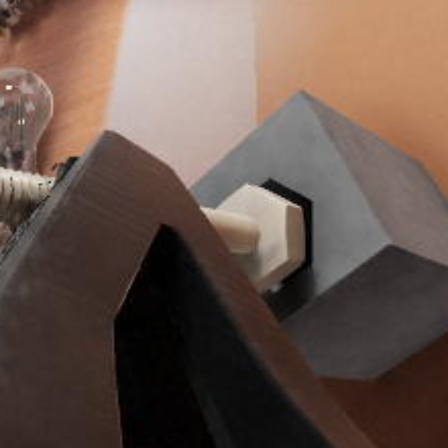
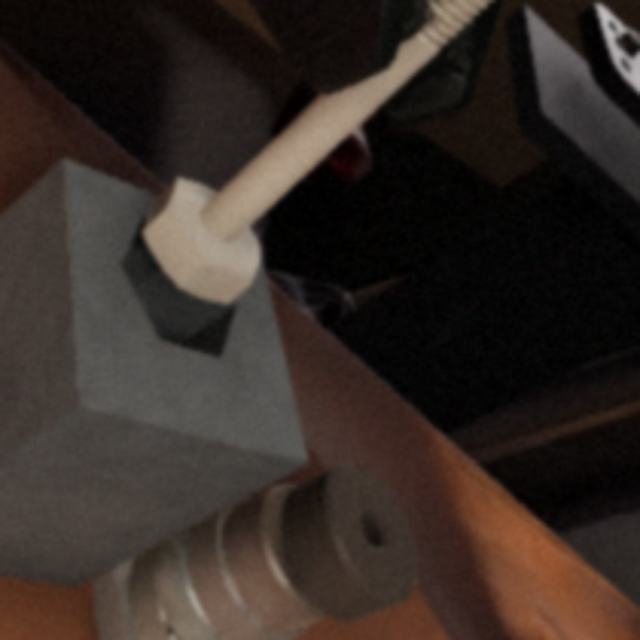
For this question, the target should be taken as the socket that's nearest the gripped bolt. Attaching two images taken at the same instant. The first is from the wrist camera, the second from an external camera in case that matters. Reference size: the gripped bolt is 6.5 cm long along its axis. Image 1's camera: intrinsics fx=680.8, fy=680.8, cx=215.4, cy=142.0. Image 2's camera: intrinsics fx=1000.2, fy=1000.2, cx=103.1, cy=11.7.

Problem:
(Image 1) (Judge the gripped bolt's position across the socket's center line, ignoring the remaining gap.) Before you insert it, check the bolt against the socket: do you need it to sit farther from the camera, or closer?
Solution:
Farther
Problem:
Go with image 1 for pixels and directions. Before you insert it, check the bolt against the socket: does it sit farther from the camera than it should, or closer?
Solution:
Closer
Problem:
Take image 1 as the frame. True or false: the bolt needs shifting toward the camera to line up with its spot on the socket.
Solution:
False
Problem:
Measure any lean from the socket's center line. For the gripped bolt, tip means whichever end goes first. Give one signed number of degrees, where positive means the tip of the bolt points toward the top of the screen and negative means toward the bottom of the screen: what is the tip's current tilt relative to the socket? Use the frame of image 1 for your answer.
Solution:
5
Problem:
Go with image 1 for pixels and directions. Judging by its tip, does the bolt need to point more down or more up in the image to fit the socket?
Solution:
down
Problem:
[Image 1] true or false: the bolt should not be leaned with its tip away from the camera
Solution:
true
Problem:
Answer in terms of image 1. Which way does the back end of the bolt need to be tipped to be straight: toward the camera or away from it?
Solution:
The back end needs to be tipped away from the camera.
